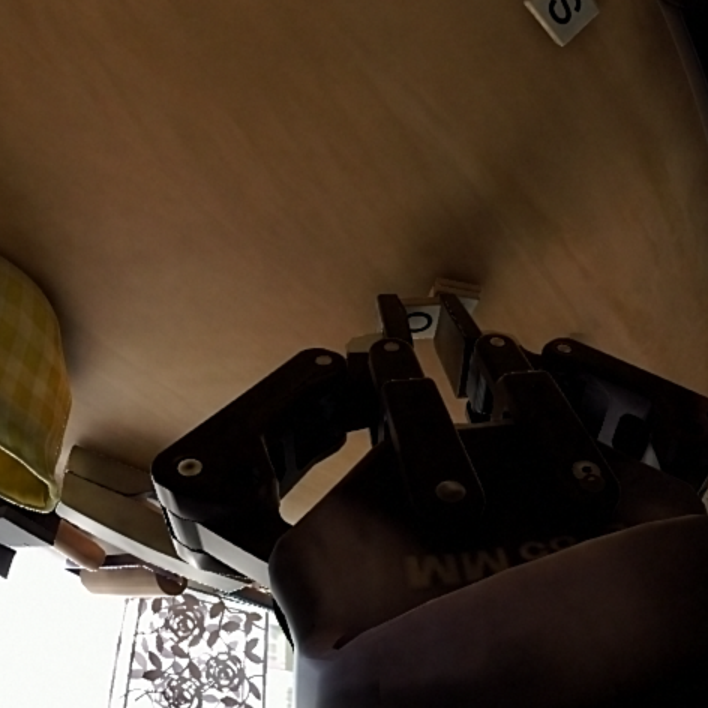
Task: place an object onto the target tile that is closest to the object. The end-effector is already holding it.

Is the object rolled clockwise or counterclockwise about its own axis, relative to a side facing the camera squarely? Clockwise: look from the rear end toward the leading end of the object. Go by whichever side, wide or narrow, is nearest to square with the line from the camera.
Clockwise
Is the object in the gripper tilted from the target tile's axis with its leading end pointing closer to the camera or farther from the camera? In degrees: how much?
5° closer
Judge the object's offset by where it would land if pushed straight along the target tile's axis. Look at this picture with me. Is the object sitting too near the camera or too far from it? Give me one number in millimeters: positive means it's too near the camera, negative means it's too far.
+7.2 mm
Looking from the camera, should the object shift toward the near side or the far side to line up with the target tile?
Far side
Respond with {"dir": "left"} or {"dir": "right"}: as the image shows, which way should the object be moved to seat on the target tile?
{"dir": "right"}
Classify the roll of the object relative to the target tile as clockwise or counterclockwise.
Counterclockwise
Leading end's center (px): [414, 314]
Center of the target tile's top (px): [449, 313]
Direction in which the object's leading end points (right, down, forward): [-0.02, -0.63, 0.78]
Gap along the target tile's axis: 2.7 mm
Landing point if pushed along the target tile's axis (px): [413, 309]
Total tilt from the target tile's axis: 6°
